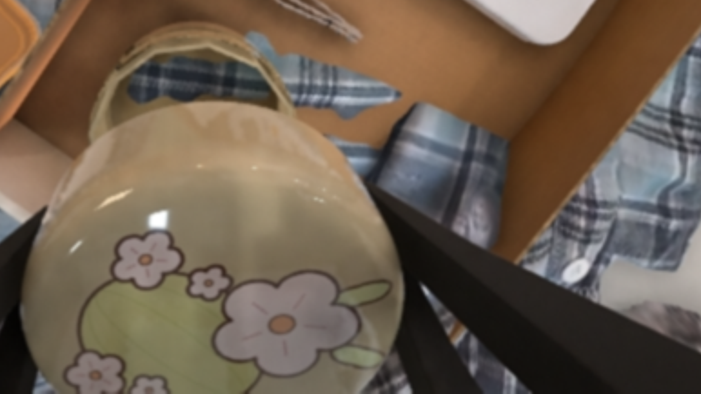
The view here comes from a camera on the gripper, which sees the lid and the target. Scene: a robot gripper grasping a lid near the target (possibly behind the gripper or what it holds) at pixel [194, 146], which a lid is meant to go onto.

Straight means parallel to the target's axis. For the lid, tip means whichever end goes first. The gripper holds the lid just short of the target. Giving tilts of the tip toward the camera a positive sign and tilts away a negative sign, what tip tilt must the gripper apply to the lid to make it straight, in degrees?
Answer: -11.7°
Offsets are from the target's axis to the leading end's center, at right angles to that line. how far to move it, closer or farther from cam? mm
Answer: closer, 5 mm
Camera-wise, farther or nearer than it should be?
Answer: Farther
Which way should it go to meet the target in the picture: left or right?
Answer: Left
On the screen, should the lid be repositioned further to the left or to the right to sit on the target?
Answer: It should be repositioned further to the left.
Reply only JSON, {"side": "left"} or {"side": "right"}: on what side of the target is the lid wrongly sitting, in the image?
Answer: {"side": "right"}
